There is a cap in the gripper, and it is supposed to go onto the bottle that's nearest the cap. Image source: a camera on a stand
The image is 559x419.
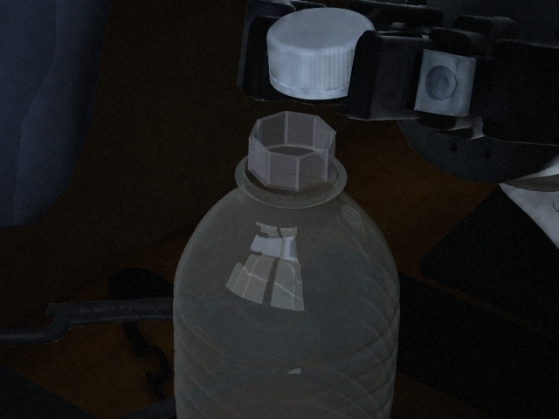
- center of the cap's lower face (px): (323, 75)
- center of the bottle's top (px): (292, 134)
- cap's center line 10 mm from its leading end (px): (321, 41)
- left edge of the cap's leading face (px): (269, 78)
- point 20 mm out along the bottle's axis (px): (295, 69)
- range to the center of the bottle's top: 47.2 cm
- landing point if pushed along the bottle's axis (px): (321, 114)
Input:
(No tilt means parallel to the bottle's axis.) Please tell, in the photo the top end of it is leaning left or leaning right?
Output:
left
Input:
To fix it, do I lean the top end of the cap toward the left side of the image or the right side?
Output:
Right side
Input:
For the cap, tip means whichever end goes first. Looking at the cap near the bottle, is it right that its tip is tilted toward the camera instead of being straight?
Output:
Yes
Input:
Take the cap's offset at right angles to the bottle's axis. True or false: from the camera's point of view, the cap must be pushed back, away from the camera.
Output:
False
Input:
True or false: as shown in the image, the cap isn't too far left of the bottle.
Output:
True
